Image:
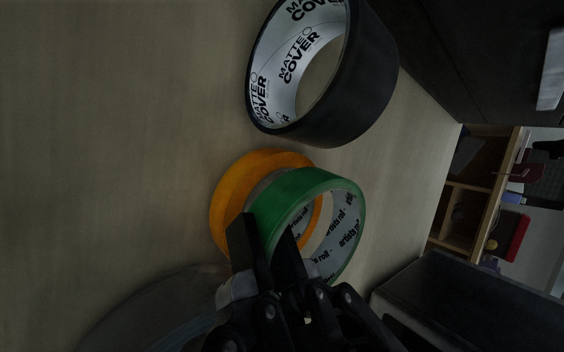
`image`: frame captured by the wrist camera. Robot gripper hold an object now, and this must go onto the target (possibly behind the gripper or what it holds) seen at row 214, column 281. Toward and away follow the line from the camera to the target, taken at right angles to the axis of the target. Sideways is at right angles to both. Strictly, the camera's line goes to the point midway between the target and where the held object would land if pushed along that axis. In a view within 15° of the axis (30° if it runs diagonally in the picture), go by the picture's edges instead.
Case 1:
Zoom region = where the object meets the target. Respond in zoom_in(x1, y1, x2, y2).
zoom_in(110, 0, 380, 270)
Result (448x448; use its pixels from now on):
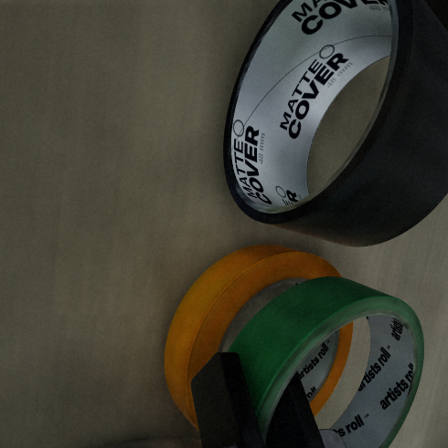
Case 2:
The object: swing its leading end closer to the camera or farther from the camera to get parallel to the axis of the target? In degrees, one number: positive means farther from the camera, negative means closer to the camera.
-1
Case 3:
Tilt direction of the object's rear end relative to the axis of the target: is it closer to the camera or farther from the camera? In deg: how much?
Closer, 1°
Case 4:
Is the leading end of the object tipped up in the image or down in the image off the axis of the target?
Up
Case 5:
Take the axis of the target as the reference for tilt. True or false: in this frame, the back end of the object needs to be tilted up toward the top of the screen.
True
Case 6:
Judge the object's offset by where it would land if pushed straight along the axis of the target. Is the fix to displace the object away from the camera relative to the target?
Yes
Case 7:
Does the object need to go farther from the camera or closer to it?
Farther from the camera, by 11.7 mm.
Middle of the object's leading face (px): (307, 377)
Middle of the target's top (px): (285, 355)
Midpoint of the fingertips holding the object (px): (244, 367)
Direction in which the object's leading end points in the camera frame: [-0.58, -0.31, 0.75]
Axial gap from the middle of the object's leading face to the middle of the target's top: 28.6 mm
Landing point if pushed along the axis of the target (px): (267, 353)
